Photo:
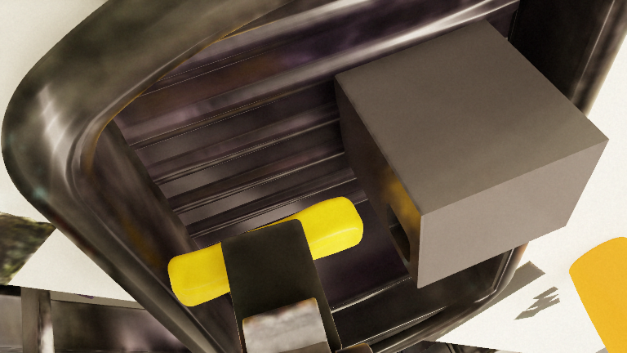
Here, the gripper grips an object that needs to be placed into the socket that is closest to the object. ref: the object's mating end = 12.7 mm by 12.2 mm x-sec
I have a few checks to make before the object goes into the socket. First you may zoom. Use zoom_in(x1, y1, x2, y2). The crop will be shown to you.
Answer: zoom_in(270, 120, 440, 290)
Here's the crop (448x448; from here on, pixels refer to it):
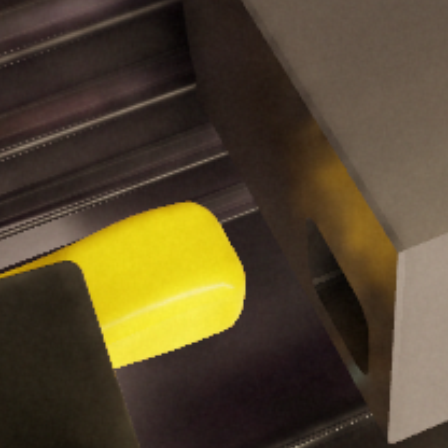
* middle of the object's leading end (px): x=231, y=256
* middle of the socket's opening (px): x=337, y=297
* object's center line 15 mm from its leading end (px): x=101, y=305
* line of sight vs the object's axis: 77 degrees
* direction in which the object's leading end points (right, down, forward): [0.93, -0.33, 0.16]
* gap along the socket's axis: 8.3 mm
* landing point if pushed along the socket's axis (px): x=302, y=227
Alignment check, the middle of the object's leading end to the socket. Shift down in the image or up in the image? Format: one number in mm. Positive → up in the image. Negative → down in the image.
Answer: -8.1
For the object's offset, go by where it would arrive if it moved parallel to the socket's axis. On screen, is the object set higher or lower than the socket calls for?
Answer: higher
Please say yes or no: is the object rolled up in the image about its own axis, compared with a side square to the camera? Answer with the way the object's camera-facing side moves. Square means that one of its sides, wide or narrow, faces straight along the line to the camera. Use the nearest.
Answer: yes
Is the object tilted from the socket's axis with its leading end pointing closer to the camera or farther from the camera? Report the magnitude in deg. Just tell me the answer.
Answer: farther, 4 degrees
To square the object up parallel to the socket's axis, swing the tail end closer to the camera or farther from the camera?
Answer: farther
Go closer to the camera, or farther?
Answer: Closer.
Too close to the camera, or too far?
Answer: Too far.
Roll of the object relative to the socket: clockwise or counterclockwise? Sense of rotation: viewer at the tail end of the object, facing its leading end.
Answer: clockwise
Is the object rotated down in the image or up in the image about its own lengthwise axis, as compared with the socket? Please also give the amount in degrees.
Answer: down, 6 degrees
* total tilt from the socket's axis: 4 degrees
